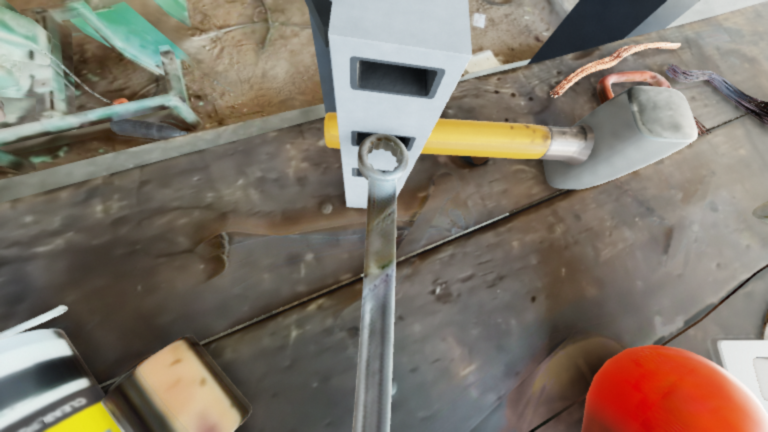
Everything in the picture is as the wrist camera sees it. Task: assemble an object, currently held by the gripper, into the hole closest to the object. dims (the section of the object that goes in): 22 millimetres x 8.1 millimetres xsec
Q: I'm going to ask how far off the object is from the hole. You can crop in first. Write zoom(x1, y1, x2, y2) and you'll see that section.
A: zoom(280, 100, 490, 310)
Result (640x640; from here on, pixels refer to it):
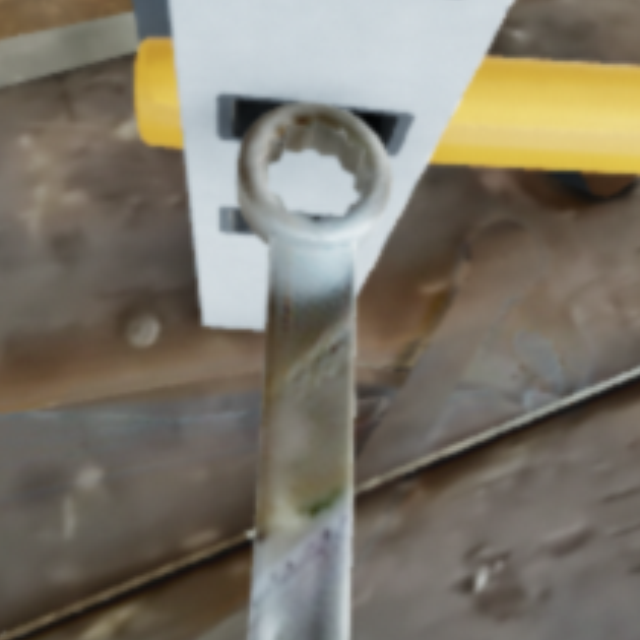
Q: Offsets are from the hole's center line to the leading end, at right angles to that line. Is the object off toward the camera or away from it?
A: toward
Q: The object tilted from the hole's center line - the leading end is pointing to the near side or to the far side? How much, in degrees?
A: 1° to the far side
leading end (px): [314, 115]
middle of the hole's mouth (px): [313, 127]
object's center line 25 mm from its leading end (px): [305, 271]
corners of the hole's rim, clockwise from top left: [232, 98], [399, 115], [384, 153], [231, 138]
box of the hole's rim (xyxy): [231, 98, 399, 153]
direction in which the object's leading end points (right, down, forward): [0.05, -0.96, 0.28]
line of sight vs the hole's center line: 58°
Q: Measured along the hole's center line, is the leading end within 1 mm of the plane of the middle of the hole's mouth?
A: yes
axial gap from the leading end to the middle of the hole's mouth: 0.03 cm
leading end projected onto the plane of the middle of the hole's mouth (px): [314, 114]
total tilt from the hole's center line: 1°
